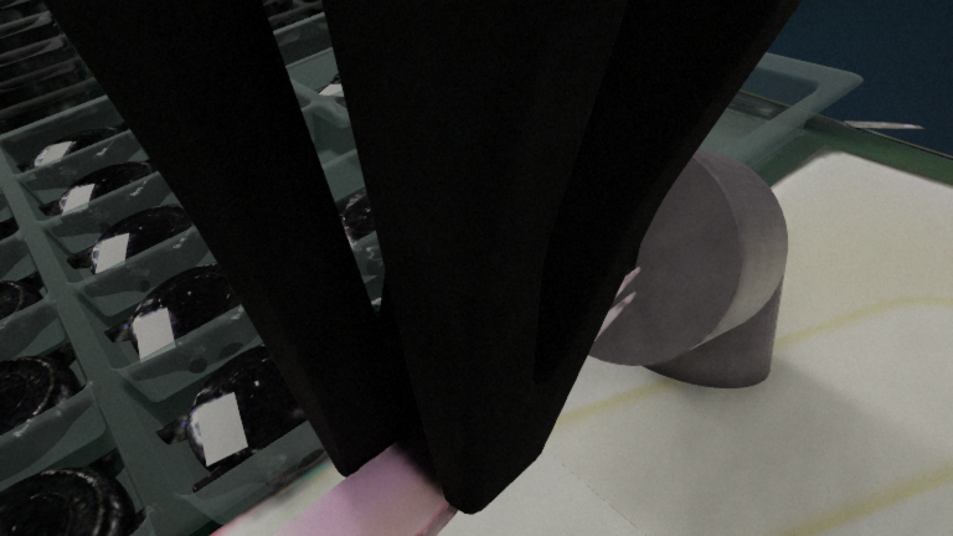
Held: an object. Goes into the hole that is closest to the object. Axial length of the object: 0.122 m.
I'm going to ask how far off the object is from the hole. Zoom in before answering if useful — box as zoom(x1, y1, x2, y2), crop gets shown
zoom(560, 170, 740, 350)
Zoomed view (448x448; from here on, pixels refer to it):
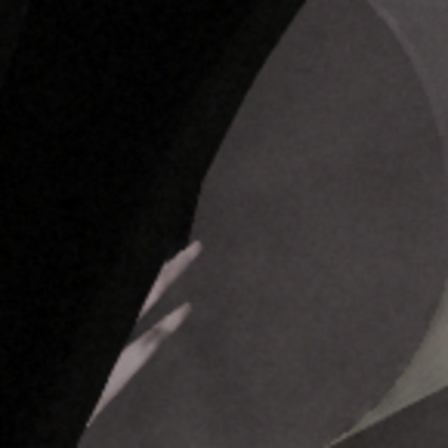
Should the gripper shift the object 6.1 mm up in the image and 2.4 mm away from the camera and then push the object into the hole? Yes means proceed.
No. Swing the object's rear end 13 degrees up in the image, pivoting on its leading end. Then make that move, and push it straight in.
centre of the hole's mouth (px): (154, 202)
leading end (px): (191, 277)
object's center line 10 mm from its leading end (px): (143, 321)
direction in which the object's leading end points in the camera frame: [0.52, -0.29, 0.80]
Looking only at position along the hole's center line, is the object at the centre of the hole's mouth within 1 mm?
yes
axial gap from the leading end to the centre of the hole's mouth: 0.9 mm
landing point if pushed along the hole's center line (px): (196, 276)
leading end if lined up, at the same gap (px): (149, 203)
